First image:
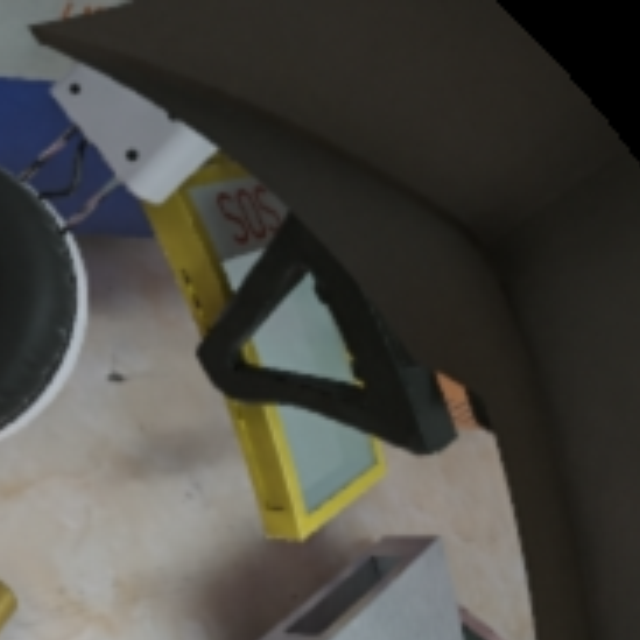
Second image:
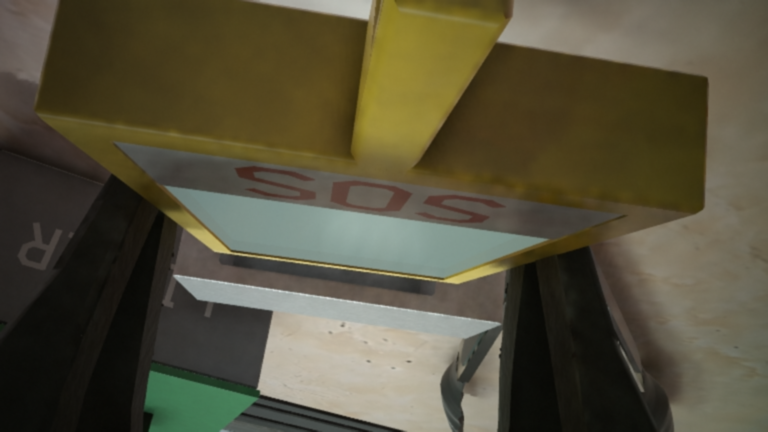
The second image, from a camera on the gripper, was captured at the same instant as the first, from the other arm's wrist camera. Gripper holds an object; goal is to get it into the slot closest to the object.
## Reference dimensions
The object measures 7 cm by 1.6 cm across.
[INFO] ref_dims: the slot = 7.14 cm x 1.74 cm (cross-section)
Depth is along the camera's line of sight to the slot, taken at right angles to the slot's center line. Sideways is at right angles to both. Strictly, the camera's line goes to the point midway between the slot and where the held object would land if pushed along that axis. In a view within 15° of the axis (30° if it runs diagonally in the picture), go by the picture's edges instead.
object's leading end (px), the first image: (331, 503)
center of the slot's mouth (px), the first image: (348, 592)
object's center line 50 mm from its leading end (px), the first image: (291, 365)
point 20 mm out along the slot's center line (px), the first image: (333, 540)
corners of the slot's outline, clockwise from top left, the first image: (281, 633), (372, 555), (407, 556), (319, 636)
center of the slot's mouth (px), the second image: (331, 254)
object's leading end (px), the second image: (341, 240)
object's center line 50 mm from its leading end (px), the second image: (352, 209)
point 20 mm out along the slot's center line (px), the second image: (334, 240)
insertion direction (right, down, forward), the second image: [-0.12, 0.27, 0.96]
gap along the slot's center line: 33.0 mm
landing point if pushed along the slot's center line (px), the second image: (336, 264)
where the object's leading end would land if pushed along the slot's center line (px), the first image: (357, 590)
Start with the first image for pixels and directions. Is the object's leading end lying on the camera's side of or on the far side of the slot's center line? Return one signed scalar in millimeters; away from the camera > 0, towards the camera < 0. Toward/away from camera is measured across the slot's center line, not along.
-0.2
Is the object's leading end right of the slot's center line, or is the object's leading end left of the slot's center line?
right
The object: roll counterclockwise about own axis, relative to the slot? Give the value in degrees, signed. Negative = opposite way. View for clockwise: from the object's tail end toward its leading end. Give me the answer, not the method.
1
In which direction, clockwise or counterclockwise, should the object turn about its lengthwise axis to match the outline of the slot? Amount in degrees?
clockwise, 1°
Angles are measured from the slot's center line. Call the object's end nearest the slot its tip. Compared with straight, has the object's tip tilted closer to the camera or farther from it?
Farther from the camera.
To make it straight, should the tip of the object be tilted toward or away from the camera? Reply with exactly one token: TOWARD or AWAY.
TOWARD
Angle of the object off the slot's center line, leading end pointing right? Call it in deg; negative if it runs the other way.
-5
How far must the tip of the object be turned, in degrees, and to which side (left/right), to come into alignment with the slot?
5 degrees, right
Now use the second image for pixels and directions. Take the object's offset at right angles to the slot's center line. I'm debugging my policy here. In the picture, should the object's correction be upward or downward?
Upward
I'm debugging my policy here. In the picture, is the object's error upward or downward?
Downward
